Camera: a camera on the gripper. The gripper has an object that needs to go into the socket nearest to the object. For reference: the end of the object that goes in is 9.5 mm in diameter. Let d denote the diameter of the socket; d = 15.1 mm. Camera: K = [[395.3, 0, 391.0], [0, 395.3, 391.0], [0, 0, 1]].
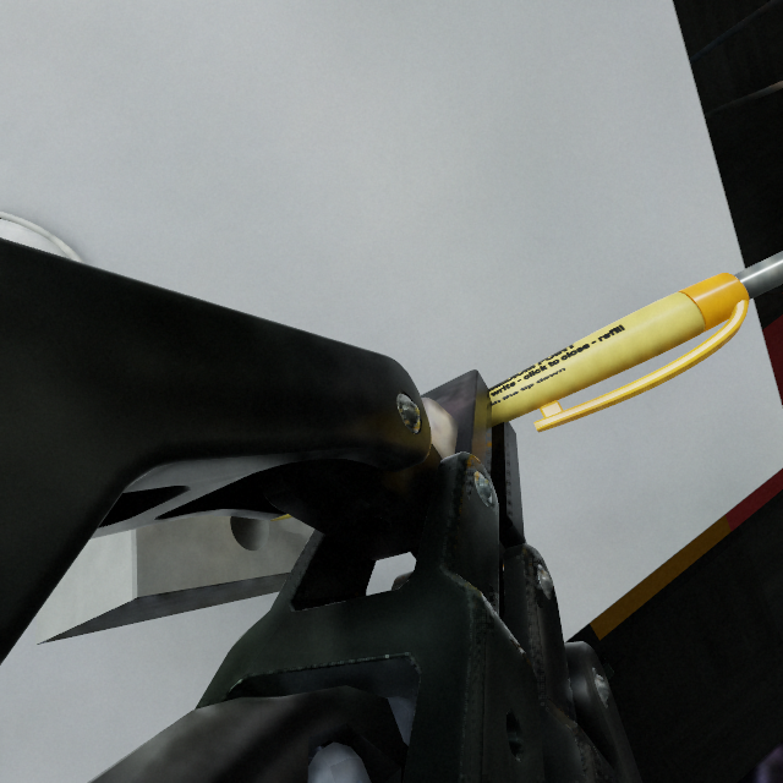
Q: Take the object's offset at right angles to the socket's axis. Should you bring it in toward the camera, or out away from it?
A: In toward the camera
